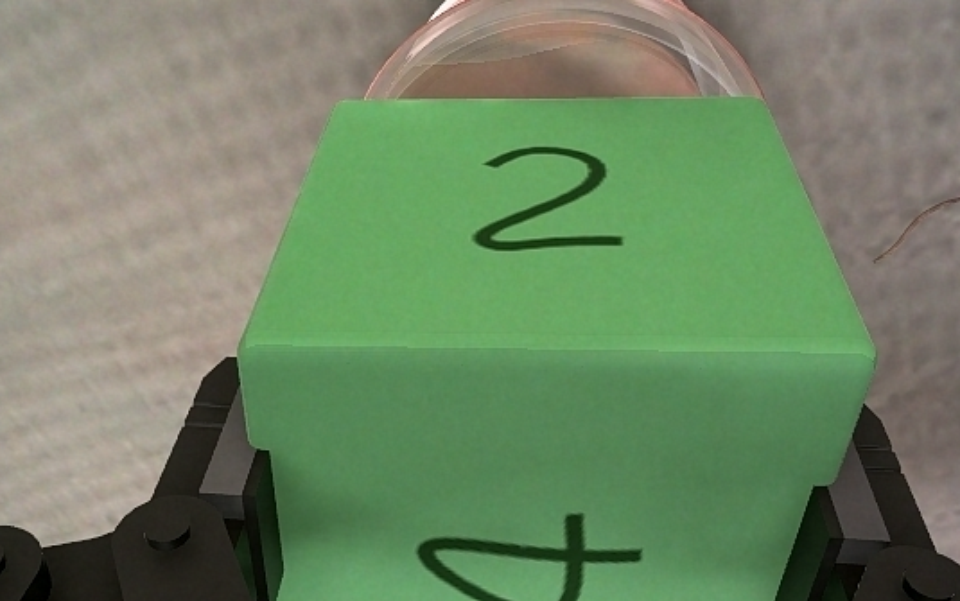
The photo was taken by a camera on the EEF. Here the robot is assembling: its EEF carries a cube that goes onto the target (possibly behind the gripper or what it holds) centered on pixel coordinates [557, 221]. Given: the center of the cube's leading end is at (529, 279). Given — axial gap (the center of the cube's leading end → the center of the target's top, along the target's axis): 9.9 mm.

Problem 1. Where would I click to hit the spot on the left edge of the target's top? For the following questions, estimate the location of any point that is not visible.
(344, 221)
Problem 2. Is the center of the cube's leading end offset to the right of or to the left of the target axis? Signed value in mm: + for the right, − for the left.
-5
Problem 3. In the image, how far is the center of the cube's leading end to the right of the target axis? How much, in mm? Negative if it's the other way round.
-5
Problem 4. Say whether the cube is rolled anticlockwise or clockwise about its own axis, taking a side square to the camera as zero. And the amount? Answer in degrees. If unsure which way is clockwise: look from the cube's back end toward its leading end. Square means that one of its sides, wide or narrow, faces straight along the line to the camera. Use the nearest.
Clockwise, 3.3°
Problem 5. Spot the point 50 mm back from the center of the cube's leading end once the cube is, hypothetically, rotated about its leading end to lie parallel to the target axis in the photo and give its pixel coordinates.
(523, 471)
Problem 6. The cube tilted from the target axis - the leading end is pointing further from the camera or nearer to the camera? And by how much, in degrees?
Further, 0.8°
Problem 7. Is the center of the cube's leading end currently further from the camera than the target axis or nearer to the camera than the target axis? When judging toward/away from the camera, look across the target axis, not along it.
Further
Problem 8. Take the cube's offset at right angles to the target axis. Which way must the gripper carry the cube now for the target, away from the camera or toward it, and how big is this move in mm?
Toward the camera, 7 mm.
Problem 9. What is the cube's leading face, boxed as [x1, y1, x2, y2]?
[329, 77, 767, 440]
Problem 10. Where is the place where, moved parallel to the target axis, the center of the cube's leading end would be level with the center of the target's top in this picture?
(530, 251)
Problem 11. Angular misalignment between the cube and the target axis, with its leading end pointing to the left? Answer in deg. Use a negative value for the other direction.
0.7
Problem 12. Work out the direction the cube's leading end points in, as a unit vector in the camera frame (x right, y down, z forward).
[0.08, -0.61, 0.79]
